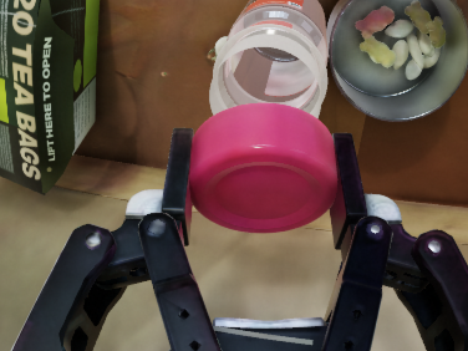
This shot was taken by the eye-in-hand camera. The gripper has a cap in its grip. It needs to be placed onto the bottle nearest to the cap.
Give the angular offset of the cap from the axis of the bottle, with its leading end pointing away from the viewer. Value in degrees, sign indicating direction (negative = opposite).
-19

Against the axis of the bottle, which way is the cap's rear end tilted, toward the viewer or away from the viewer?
away

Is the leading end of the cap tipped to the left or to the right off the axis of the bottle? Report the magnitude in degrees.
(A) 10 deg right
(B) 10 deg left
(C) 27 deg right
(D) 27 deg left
B

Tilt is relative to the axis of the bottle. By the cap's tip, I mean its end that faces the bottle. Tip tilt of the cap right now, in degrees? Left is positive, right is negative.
+10°

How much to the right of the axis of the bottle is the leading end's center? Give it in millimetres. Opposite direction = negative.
4

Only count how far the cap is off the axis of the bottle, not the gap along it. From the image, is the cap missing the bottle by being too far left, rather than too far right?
No

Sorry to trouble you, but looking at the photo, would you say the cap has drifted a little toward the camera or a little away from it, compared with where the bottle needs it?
away

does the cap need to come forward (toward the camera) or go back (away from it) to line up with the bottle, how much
forward, 10 mm
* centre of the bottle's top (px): [268, 83]
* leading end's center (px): [262, 153]
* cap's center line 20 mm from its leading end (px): [262, 198]
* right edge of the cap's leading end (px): [331, 159]
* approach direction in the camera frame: [0.14, -0.45, 0.88]
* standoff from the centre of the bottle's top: 41 mm
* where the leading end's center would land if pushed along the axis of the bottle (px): [272, 106]
